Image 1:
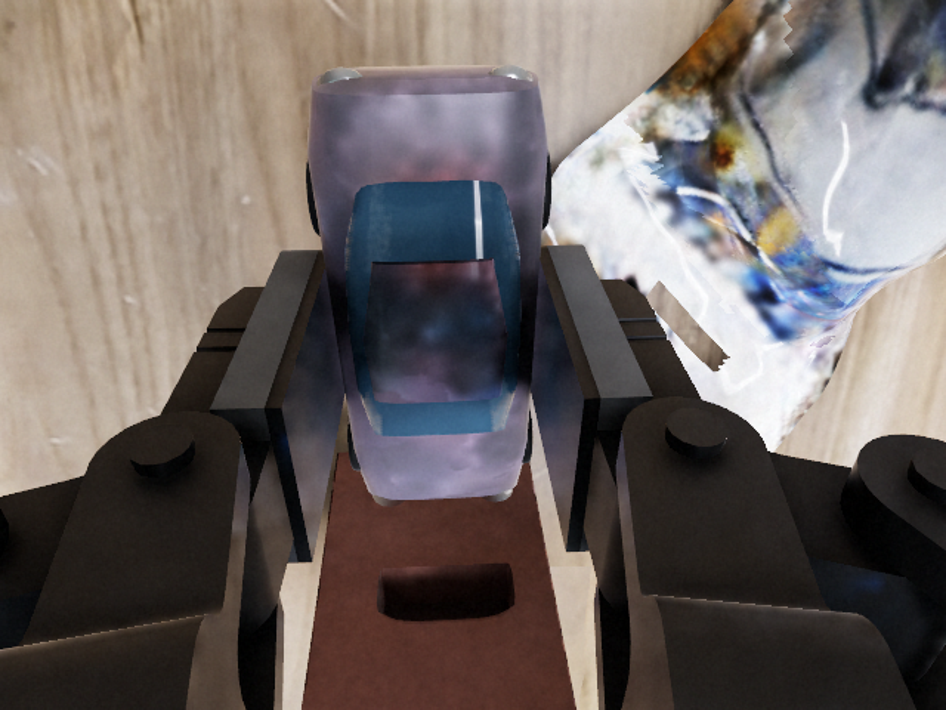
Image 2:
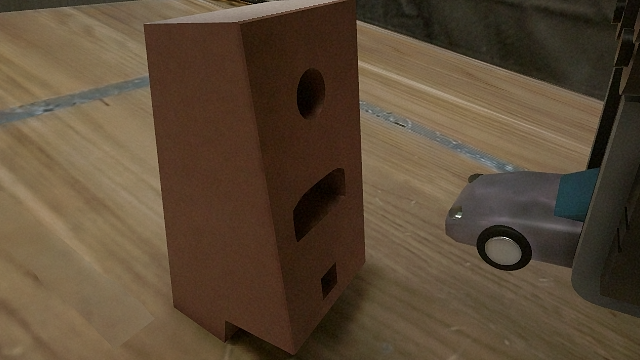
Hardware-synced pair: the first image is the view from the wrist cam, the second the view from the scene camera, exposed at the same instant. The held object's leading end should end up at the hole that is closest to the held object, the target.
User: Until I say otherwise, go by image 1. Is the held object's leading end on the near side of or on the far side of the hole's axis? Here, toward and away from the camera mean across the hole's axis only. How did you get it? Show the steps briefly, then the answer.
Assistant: Image 1: leading end at (443, 493), hole at (446, 591)
Image 2: leading end at (454, 203), hole at (321, 199)
Let g be the gap along the axis, d the offset away from image 1's camera, and s the offset to the right in image 1
s ≈ 0.0 mm
In image 1 it looks 16.4 mm out along the axis: 0.58 g + 0.81 d = 16.4
In image 2 it looks 33.1 mm out along the axis: 0.87 g + 0.29 d - 0.4 s = 33.1
Solving: g = 41.1 mm, d = -9.2 mm
Final answer: Near side
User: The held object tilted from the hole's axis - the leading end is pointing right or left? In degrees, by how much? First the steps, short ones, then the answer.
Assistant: Leading end at (443, 493)
50 mm back along its center line: (433, 244)
If it were straight, that would be at (435, 233)
The difference has a component of 2.3 px left
At about 7.54 px/mm, that's 2.3 / 7.54 = 0.3 mm
Its back end leans asin(0.3 / 50) = 0° that way
Final answer: 0 deg
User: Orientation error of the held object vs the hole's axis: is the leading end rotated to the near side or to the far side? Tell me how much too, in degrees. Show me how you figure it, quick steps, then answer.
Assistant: Leading end at (443, 493)
50 mm back along its center line: (433, 244)
If it were straight, that would be at (435, 233)
The difference has a component of 10.3 px to the near side
At about 3.28 px/mm, that's 10.3 / 3.28 = 3.1 mm
Its back end leans asin(3.1 / 50) = 4° that way, so its leading end points to the far side
Final answer: Far side, 4 deg
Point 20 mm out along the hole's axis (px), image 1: (444, 531)
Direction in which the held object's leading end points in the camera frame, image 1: [0.00, 0.78, 0.63]
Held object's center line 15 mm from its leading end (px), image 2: (519, 213)
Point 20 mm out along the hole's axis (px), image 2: (379, 214)
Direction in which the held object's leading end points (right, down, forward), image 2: [-0.84, -0.13, 0.53]
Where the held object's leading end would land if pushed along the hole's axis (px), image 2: (319, 173)
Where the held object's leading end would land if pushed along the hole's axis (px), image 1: (447, 629)
